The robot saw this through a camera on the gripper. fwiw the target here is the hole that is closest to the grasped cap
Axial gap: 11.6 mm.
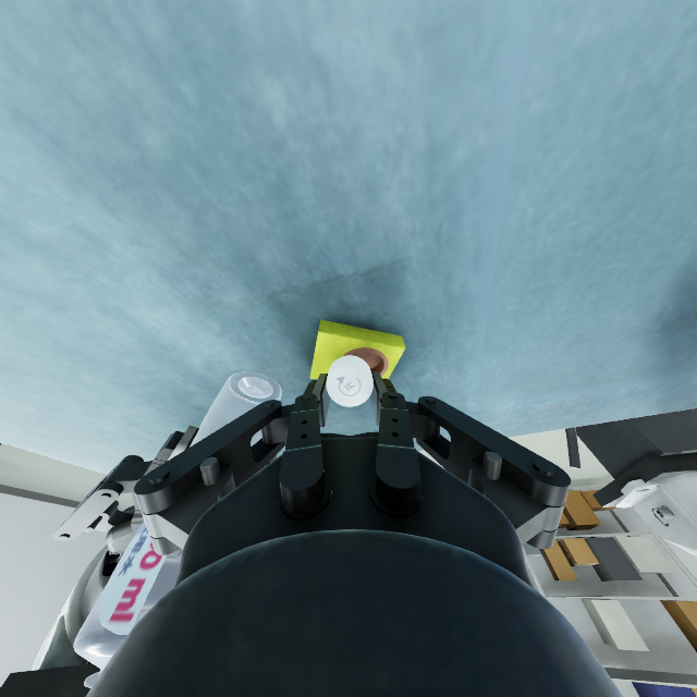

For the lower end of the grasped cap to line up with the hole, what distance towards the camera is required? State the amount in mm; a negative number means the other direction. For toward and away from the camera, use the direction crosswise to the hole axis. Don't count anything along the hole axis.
-2.2
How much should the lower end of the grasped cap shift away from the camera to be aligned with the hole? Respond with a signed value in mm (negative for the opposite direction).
2.2
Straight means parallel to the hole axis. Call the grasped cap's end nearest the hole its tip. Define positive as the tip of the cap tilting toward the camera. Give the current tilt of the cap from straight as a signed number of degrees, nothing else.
-28
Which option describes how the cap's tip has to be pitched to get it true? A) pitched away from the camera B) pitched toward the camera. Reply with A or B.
B
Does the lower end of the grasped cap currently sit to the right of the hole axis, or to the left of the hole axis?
Left
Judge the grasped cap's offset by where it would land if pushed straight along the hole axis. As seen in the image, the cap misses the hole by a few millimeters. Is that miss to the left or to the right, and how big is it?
To the left, 10.7 mm
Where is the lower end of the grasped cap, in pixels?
(349, 375)
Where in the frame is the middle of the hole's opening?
(363, 366)
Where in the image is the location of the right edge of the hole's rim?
(384, 365)
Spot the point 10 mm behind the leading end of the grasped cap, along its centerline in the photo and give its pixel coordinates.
(349, 381)
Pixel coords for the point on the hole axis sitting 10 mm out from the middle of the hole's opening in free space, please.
(364, 375)
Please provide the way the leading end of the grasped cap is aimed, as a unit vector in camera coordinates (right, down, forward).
[0.01, -0.22, 0.97]
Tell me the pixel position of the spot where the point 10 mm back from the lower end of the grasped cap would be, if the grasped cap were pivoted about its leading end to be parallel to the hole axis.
(349, 386)
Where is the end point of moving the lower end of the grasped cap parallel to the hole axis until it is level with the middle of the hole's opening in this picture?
(349, 364)
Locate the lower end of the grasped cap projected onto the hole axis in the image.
(364, 377)
